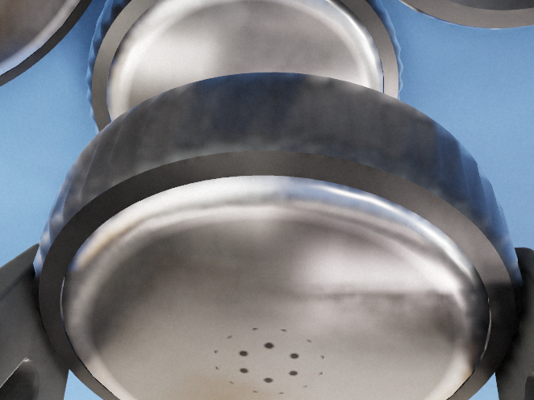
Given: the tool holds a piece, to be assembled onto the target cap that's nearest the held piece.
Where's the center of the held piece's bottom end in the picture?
(272, 257)

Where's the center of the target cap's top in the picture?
(246, 116)

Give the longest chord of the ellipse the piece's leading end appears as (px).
443

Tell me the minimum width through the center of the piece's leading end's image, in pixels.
313

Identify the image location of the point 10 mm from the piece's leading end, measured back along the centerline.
(270, 318)

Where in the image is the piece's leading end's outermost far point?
(285, 382)

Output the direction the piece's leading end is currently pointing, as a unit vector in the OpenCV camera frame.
[0.08, -0.63, 0.77]

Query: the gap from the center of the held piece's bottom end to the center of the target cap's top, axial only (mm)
35

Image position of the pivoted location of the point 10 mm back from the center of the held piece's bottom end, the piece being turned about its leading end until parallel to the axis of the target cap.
(279, 317)

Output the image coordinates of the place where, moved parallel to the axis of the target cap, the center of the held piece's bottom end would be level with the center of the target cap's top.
(255, 114)

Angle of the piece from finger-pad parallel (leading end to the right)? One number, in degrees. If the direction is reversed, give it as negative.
-1

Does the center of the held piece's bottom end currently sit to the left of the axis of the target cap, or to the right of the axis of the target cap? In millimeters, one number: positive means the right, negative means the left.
+2

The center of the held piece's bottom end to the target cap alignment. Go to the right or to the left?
left

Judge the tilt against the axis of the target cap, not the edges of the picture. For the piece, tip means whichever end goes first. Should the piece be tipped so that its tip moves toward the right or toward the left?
Its tip should move toward the left.

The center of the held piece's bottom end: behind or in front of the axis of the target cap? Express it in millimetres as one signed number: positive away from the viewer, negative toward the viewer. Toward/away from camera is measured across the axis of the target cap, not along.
0

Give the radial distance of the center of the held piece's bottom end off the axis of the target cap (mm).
2
